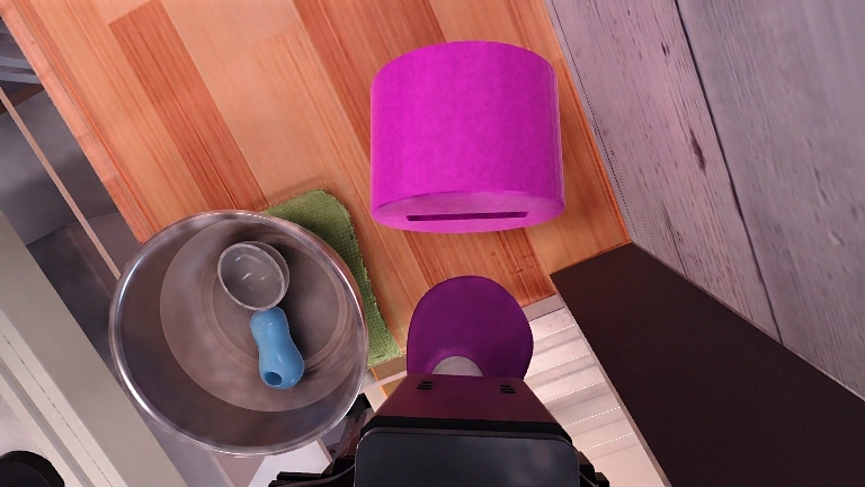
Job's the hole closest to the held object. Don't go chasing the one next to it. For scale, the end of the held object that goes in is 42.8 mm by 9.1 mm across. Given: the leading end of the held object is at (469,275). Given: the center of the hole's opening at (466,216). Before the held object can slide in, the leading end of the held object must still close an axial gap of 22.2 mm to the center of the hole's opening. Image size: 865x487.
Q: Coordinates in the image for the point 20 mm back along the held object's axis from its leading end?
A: (469,333)
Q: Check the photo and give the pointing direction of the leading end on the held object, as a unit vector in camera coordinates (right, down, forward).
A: [0.01, -0.99, 0.14]
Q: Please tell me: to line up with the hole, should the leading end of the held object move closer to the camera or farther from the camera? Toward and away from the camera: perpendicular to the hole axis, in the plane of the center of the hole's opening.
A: farther
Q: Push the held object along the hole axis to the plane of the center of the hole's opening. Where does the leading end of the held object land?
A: (467,213)
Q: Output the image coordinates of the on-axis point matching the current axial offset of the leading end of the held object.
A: (468,276)
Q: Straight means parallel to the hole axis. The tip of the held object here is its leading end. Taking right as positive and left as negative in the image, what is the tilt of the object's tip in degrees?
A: 2°
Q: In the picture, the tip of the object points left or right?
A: right
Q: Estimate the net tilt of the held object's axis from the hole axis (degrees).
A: 2
